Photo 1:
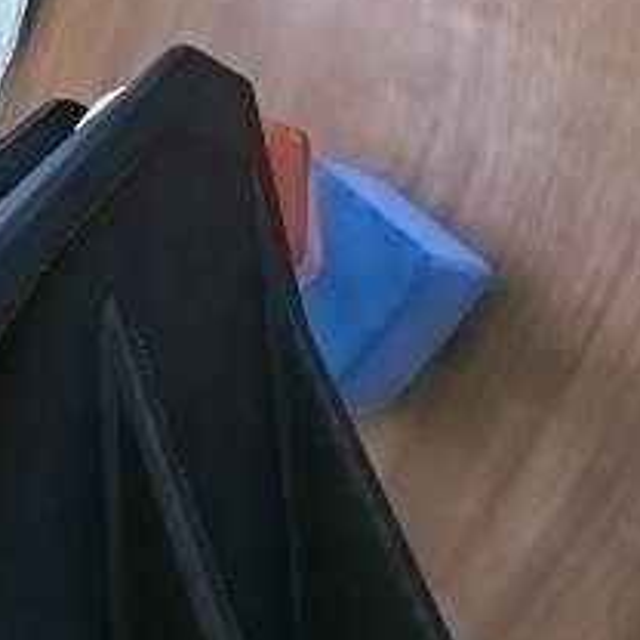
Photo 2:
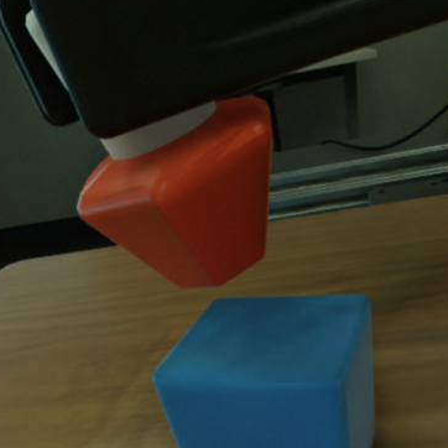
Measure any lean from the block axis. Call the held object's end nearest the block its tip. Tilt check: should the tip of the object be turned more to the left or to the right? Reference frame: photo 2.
left
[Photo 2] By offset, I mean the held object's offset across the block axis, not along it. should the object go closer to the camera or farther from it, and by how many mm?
closer to the camera, 1.7 mm
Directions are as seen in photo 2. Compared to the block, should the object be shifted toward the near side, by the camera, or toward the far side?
Toward the near side, 1.7 mm.
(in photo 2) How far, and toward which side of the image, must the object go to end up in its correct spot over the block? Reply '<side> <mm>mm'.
right 4.2mm
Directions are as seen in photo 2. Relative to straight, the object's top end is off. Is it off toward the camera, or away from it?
toward
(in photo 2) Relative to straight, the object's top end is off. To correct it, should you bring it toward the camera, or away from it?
away
